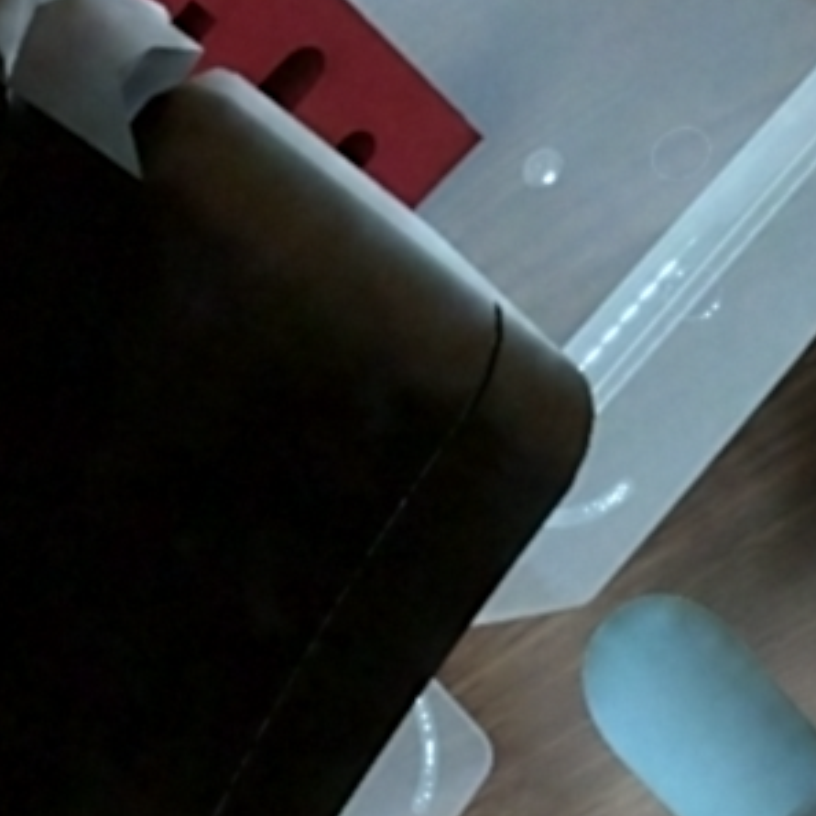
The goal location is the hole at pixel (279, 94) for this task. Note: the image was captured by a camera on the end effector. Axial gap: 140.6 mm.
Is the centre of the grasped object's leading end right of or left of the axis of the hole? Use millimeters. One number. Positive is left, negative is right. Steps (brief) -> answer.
Leading end at (608, 618), hole at (279, 94)
Gap along the axis ≈ 140.6 mm
Pushed straight in, it lands at (216, 108)
Its miss has a component of 59.1 px left
Scale that way ≈ 4.63 px/mm
Offset = 59.1 / 4.63 = 12.8 mm
Final answer: 12.8
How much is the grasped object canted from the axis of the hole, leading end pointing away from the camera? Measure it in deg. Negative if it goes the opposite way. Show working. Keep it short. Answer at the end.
If it were straight, the grasped object would be seen about 77° from end-on
It's seen about 72° from end-on
Its rear end leans 77 - 72 = 5° towards the camera, so its leading end points away from the camera
Final answer: 5
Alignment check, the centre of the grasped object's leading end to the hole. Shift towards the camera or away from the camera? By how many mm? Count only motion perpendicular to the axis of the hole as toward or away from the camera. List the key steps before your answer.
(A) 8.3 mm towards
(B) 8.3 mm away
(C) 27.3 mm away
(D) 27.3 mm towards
Leading end at (608, 618), hole at (279, 94)
Gap along the axis ≈ 140.6 mm
Pushed straight in, it lands at (216, 108)
Its miss has a component of 28.9 px towards the camera
Scale that way ≈ 3.48 px/mm
Offset = 28.9 / 3.48 = 8.3 mm
Final answer: B
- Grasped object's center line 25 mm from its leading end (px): (735, 759)
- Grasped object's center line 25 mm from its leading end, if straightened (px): (736, 760)
